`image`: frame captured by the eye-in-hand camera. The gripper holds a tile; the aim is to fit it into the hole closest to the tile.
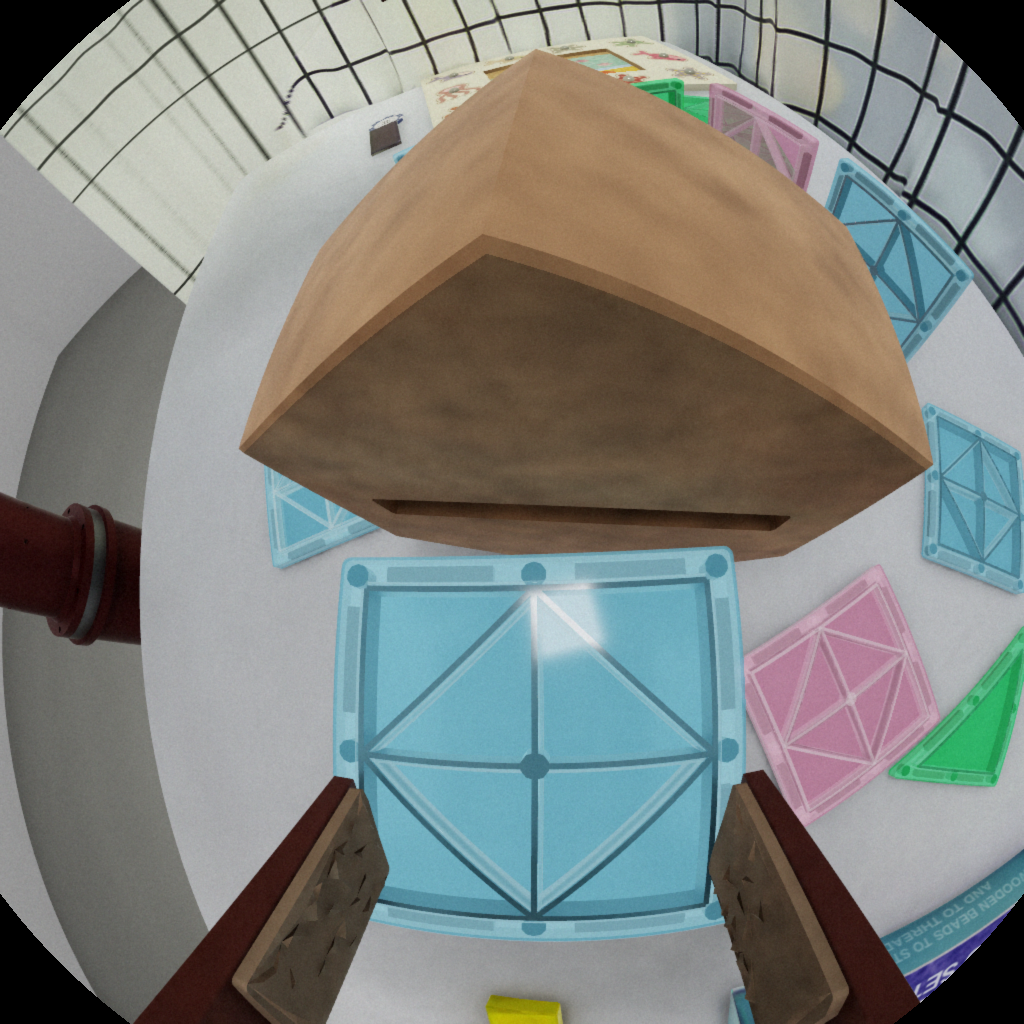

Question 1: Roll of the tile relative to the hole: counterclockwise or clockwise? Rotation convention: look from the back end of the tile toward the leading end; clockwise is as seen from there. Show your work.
Across its leading end, its midline runs from [350, 560] to [724, 549]
Matched to the hole, that would run from [360, 565] to [730, 542]
So it's rolled about 6° clockwise
So: Clockwise
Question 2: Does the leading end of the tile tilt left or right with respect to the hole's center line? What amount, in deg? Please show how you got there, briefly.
Leading end at [534, 557]
50 mm back along its center line: [535, 827]
If it were straight, that would be at [505, 817]
The difference has a component of 31.2 px right
At about 5.56 px/mm, that's 31.2 / 5.56 = 5.6 mm
Its back end leans asin(5.6 / 50) = 6° that way, so its leading end points left
So: 6° left
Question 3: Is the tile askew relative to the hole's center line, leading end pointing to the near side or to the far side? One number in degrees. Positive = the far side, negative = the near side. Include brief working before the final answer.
If it were straight, the tile would be seen about 80° from end-on
It's seen about 76° from end-on
Its back end leans 80 - 76 = 4° to the near side, so its leading end points to the far side
So: 4
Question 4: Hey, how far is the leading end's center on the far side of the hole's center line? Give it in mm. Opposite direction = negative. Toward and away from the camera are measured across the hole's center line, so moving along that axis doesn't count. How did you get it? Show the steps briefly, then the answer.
Leading end at [534, 557], hole at [574, 515]
Gap along the axis ≈ 8.2 mm
Pushed straight in, it lands at [538, 514]
Its miss has a component of 2.7 px to the far side
Scale that way ≈ 1.42 px/mm
Offset = 2.7 / 1.42 = 1.9 mm
So: 1.9
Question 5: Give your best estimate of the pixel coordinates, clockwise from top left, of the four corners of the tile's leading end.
[344, 556], [729, 544], [719, 553], [357, 564]
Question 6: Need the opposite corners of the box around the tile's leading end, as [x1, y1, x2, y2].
[344, 544, 729, 564]
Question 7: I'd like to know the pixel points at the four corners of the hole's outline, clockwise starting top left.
[369, 498], [793, 516], [772, 531], [394, 513]
